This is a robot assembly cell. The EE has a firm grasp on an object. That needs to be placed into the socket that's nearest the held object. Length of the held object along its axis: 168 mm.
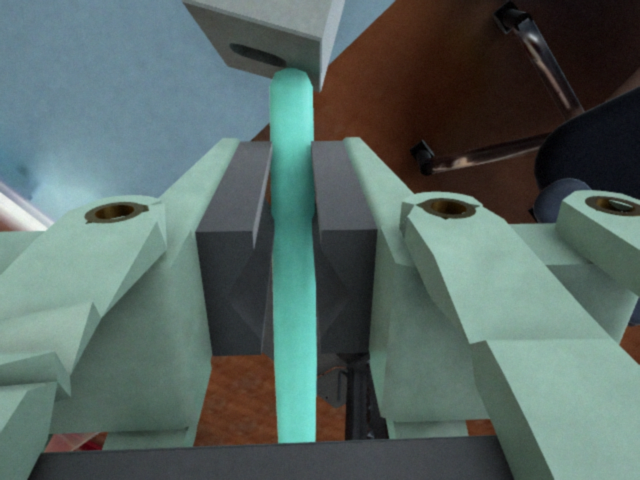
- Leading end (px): [290, 69]
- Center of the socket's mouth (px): [258, 55]
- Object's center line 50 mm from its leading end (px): [293, 274]
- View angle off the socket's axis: 75.3 deg
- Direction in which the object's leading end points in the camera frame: [0.00, -0.99, -0.14]
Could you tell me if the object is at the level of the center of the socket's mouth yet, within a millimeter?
Yes
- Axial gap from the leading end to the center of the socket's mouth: 0.9 mm
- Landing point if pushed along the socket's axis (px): [291, 65]
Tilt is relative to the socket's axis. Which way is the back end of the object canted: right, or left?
It's canted right.
